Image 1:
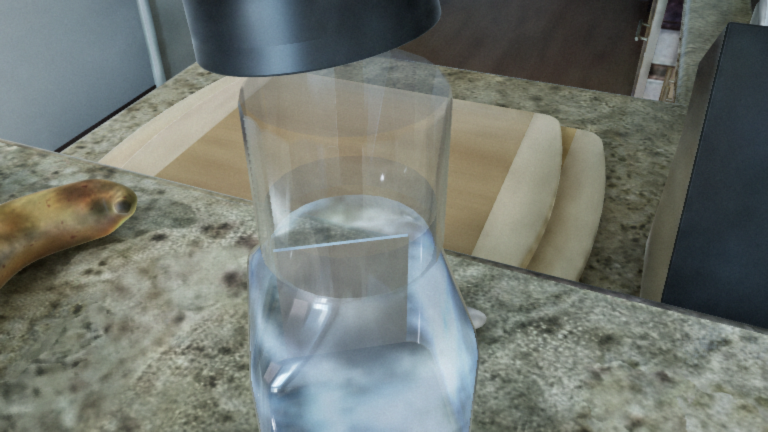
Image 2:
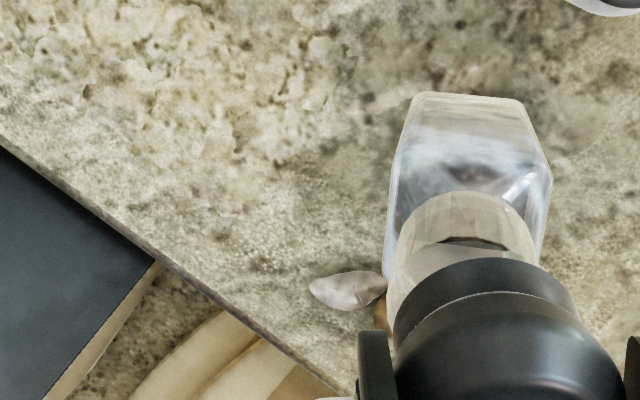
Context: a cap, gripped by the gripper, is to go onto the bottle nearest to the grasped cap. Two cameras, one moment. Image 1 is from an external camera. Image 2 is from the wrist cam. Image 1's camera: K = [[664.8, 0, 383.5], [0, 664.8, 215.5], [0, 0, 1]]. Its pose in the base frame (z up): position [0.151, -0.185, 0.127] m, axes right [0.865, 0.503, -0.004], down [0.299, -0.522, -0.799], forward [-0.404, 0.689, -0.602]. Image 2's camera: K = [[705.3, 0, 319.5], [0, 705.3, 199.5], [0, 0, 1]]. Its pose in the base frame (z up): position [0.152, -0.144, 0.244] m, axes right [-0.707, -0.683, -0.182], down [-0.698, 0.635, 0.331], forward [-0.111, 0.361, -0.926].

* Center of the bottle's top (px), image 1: (345, 84)
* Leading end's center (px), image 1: (318, 32)
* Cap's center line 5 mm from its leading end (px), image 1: (313, 6)
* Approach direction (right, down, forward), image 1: [0.00, 0.80, 0.60]
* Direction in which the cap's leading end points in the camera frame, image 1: [0.16, 0.84, 0.51]
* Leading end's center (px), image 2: (484, 334)
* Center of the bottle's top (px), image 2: (465, 312)
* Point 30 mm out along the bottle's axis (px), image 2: (466, 372)
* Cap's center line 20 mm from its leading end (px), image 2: (497, 388)
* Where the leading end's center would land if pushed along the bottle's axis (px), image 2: (483, 312)
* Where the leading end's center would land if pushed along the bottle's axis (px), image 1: (322, 87)

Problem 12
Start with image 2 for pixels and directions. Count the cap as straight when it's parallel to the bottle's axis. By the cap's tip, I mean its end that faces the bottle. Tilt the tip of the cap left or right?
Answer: Right

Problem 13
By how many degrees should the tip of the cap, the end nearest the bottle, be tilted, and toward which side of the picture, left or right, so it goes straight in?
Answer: 7° to the right

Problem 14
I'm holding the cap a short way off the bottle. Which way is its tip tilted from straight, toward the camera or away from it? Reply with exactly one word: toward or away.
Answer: toward

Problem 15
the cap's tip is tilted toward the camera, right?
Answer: yes

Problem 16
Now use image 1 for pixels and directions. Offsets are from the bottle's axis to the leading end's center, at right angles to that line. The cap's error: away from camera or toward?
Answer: Toward the camera.

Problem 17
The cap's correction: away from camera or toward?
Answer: Away from the camera.
